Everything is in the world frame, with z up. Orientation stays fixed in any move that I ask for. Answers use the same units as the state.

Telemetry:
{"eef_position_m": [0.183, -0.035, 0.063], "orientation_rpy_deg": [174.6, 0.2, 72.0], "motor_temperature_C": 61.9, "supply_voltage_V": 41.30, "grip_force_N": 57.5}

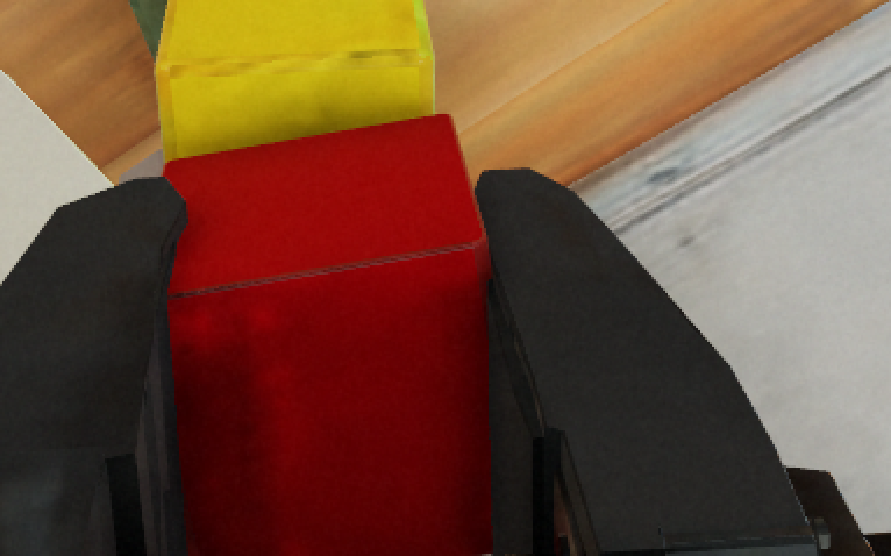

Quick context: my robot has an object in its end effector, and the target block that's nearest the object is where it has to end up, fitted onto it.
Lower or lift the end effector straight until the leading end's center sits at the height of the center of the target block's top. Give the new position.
[0.183, -0.035, 0.057]
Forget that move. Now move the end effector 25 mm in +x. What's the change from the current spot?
[0.025, 0.000, 0.000]
